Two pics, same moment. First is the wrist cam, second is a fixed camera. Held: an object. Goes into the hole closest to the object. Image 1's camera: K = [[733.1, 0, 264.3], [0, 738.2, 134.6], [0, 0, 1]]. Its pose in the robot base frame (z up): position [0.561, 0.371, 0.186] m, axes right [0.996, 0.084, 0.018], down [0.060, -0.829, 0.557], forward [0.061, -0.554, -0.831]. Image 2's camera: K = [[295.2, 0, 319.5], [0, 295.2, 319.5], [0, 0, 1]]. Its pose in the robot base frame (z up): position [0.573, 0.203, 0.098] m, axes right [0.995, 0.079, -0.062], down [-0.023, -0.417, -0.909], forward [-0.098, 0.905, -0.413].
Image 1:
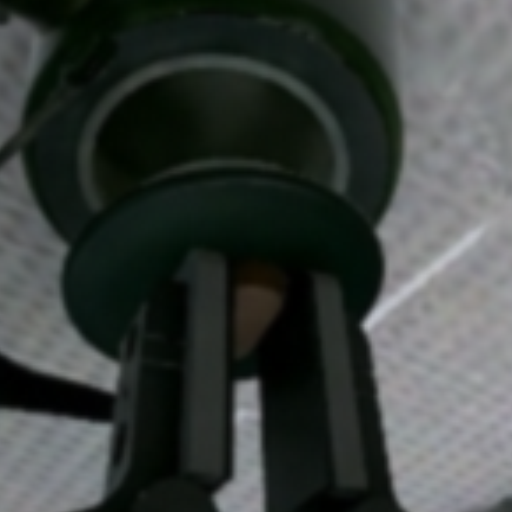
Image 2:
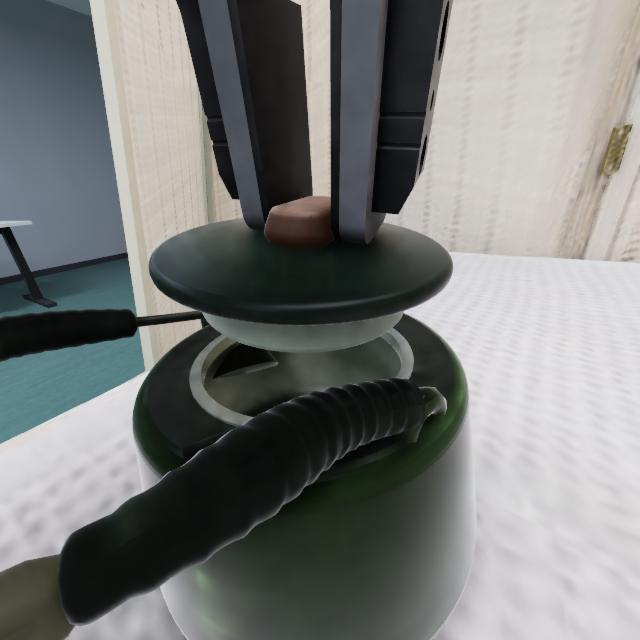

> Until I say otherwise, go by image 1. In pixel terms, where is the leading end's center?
[222, 242]

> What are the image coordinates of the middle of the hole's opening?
[213, 176]

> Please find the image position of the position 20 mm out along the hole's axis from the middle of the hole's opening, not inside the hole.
[209, 237]

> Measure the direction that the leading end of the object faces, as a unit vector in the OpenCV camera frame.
[-0.10, -0.64, 0.76]

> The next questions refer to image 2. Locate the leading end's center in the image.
[305, 296]

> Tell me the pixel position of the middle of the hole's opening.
[302, 349]

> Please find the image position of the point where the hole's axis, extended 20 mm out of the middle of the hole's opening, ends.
[295, 280]

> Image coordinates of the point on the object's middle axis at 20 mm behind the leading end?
[304, 209]

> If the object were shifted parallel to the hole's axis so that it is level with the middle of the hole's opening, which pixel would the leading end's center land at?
[310, 356]

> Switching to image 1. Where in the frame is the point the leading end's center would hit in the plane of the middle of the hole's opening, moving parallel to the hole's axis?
[225, 190]

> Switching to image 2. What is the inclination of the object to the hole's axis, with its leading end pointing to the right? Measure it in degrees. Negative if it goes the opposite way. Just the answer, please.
-4

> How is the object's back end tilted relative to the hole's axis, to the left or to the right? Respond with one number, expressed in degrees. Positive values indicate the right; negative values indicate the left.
+4

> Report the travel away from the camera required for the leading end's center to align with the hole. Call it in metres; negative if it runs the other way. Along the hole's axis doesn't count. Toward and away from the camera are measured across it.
+0.0042

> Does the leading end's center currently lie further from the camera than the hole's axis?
no

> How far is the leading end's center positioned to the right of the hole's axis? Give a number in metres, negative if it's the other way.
+0.0020

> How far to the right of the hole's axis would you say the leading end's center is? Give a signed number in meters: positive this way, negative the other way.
+0.0020

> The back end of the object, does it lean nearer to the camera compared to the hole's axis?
yes

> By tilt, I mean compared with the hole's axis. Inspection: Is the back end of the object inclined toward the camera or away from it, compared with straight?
The back end is inclined 6° toward the camera.
